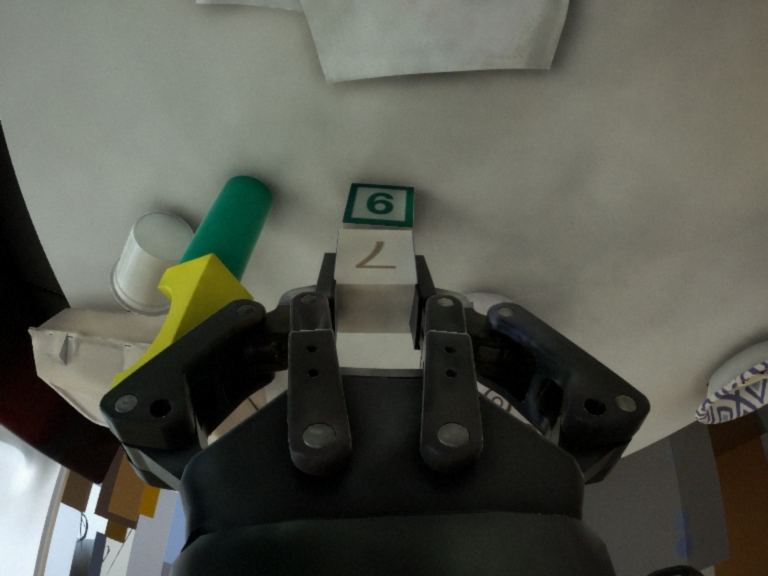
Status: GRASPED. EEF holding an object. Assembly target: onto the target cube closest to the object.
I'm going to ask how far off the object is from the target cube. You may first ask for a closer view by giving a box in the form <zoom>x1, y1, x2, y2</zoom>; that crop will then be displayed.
<zoom>290, 170, 450, 330</zoom>
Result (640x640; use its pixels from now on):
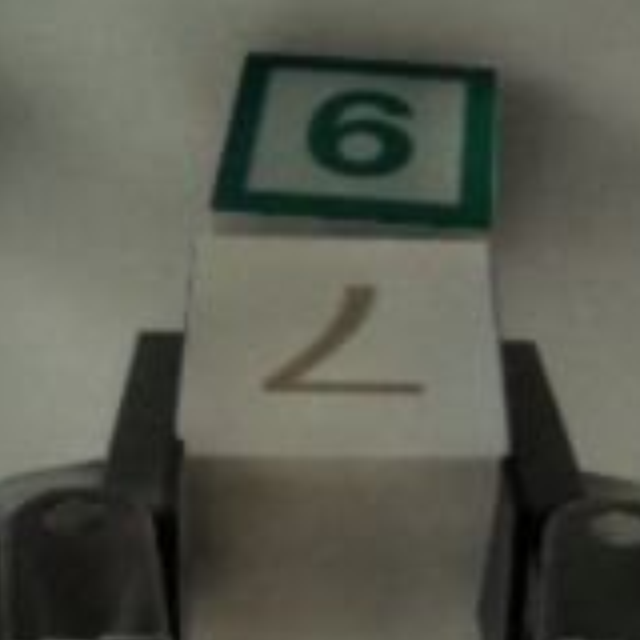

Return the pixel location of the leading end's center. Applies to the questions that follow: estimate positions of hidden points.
[339, 343]

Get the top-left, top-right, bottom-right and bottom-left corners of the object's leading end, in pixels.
[193, 233], [492, 238], [468, 441], [205, 437]

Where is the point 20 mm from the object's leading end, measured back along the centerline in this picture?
[339, 483]

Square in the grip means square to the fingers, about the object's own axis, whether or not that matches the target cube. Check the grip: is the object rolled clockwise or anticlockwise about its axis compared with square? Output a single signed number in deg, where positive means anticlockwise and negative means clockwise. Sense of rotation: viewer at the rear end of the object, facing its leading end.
+1

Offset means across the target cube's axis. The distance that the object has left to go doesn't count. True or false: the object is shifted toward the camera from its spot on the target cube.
True

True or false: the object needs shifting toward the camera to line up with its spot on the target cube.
False

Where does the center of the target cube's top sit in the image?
[346, 322]

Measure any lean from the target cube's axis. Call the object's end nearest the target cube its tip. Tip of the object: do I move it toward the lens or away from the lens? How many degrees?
Toward the lens, 2°

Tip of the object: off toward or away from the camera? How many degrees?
Away, 2°

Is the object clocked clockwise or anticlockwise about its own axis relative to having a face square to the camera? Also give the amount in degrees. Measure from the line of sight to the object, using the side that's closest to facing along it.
1° clockwise

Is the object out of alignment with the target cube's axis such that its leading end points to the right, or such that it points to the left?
left

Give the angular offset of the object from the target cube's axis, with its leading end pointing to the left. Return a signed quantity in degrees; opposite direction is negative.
+5

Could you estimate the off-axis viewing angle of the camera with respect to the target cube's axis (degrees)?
44

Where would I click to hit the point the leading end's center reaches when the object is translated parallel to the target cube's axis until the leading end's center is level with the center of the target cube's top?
[344, 307]
